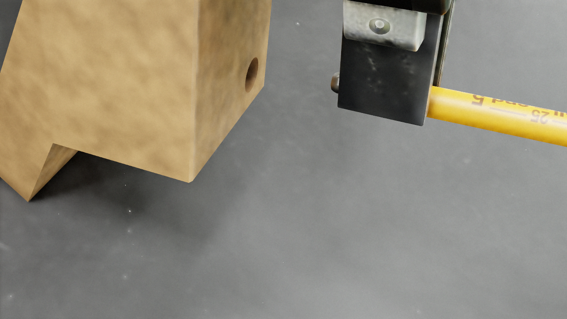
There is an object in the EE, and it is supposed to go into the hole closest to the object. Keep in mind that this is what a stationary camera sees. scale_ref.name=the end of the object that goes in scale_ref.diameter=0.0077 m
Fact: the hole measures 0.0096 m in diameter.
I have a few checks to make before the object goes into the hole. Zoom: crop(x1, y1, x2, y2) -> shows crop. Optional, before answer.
crop(220, 0, 380, 160)
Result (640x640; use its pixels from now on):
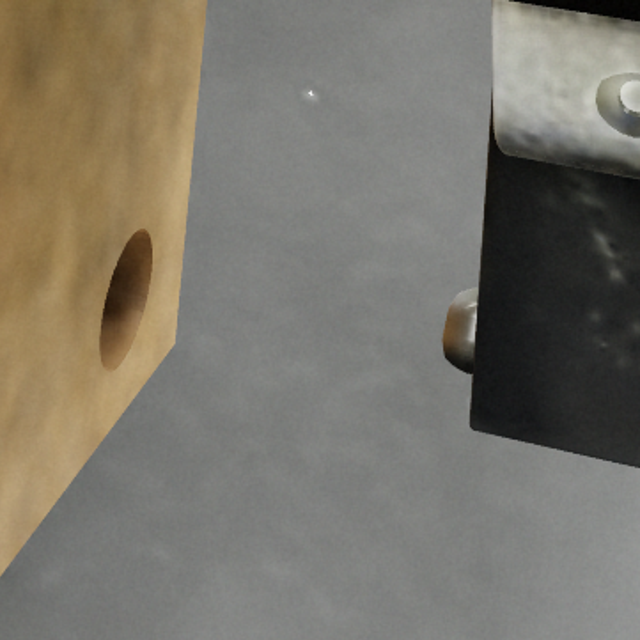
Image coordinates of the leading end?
(450, 325)
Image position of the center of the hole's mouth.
(126, 300)
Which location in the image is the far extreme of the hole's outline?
(145, 304)
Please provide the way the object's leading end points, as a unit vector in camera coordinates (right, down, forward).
[-0.94, -0.22, 0.25]
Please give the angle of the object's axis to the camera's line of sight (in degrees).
78
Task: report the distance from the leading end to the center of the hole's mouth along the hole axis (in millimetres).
21.4
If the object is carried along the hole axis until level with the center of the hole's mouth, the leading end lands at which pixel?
(132, 245)
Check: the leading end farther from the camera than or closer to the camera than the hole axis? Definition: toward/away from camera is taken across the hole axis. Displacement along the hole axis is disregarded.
closer
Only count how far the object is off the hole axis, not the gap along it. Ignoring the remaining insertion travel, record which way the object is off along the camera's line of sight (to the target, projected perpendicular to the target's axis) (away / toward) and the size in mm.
Toward, 1.7 mm
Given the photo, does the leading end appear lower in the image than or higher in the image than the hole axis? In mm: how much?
3.5 mm higher
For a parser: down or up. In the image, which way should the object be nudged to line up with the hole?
down
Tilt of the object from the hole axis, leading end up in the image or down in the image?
down
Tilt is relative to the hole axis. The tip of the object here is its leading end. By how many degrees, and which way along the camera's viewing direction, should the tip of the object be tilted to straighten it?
2° toward the camera
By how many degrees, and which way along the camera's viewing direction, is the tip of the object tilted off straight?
2° away from the camera
